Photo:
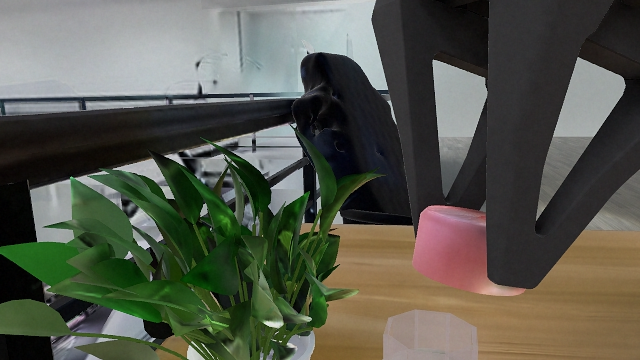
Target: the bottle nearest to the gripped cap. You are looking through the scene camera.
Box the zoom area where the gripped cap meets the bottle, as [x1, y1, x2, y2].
[290, 100, 550, 360]
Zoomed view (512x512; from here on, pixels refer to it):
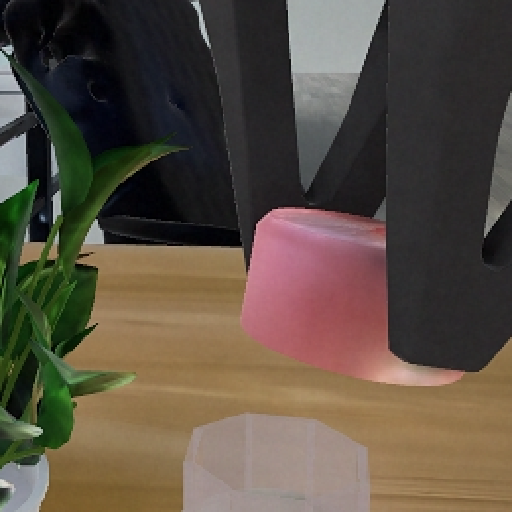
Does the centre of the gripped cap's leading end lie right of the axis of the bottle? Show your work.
Bottom at [348, 342], bottle at [275, 454]
Gap along the axis ≈ 14.2 mm
Pushed straight on, it lands at [345, 431]
Its miss has a component of 68.5 px right
Scale that way ≈ 7.05 px/mm
Offset = 68.5 / 7.05 = 9.7 mm
Answer: yes
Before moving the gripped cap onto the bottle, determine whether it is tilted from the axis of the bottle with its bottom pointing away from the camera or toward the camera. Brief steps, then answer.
If it were straight, the gripped cap would be seen about 69° from end-on
It's seen about 75° from end-on
Its back end leans 75 - 69 = 6° away from the camera, so its bottom points toward the camera
Answer: toward
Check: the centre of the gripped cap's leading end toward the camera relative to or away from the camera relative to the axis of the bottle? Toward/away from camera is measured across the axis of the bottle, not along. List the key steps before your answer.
Bottom at [348, 342], bottle at [275, 454]
Gap along the axis ≈ 14.2 mm
Pushed straight on, it lands at [345, 431]
Its miss has a component of 30.9 px away from the camera
Scale that way ≈ 3.21 px/mm
Offset = 30.9 / 3.21 = 9.6 mm
Answer: away
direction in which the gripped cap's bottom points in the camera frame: [-0.15, 0.98, 0.13]
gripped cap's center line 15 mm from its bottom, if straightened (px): [352, 245]
